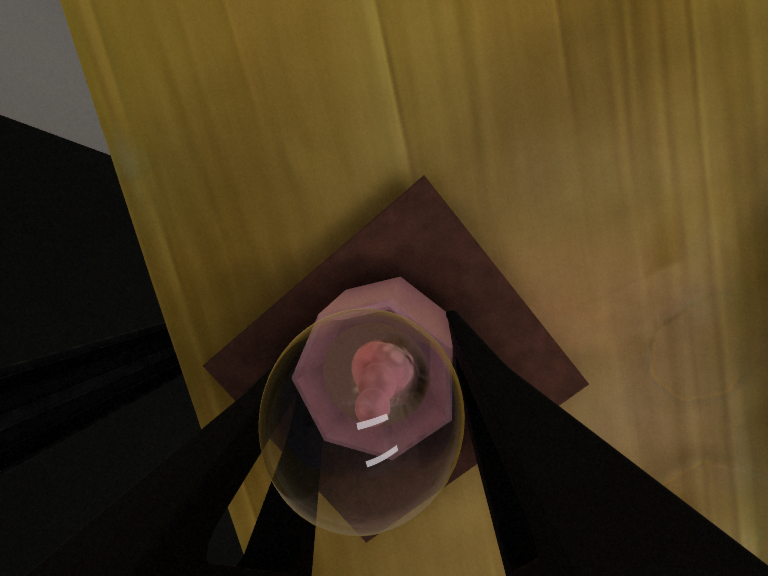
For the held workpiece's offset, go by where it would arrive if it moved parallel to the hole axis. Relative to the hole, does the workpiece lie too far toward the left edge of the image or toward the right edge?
It lies too far toward the right edge.

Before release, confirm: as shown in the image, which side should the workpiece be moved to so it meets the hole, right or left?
Left

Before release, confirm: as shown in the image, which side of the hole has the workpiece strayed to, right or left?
Right

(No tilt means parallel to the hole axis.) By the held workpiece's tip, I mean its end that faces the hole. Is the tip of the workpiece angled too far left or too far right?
Too far right

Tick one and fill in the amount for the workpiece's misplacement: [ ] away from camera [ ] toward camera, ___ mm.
Toward camera, 2.4 mm

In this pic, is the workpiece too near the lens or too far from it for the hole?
Too near

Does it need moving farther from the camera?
Yes.
